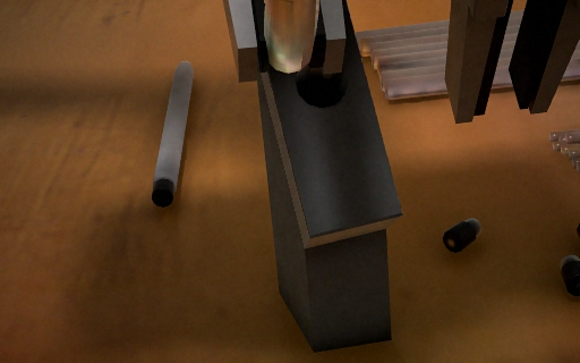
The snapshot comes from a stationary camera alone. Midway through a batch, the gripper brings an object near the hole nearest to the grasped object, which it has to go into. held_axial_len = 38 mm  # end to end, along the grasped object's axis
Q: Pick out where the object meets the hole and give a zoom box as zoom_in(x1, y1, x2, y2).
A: zoom_in(170, 0, 360, 190)
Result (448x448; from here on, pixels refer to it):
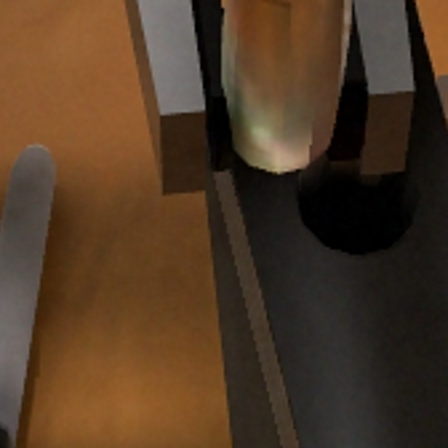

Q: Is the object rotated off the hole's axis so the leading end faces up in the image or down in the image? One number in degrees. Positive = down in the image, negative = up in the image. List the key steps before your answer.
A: Leading end at (279, 124)
20 mm back along its center line: (285, 37)
If it were straight, that would be at (283, 65)
The difference has a component of 28.8 px up in the image
At about 11.5 px/mm, that's 28.8 / 11.5 = 2.5 mm
Its rear end leans asin(2.5 / 20) = 7° that way, so its leading end points down in the image
=> 7

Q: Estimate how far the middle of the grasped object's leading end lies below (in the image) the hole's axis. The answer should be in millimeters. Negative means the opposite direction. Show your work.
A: Leading end at (279, 124), hole at (357, 192)
Gap along the axis ≈ 22.5 mm
Pushed straight in, it lands at (275, 179)
Its miss has a component of 13.0 px up in the image
Scale that way ≈ 9.67 px/mm
Offset = 13.0 / 9.67 = 1.3 mm
=> -1.3

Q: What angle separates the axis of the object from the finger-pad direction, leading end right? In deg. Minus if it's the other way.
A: 1

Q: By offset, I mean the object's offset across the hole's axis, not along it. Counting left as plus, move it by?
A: -8.4 mm

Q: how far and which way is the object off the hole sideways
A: 8.4 mm left

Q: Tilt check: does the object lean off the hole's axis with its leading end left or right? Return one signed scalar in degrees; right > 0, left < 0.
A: -1

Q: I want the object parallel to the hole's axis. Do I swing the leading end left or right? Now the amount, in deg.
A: 1 degree right
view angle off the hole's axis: 13 degrees
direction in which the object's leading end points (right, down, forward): [-0.03, 0.25, 0.97]
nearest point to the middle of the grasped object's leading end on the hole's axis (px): (369, 138)
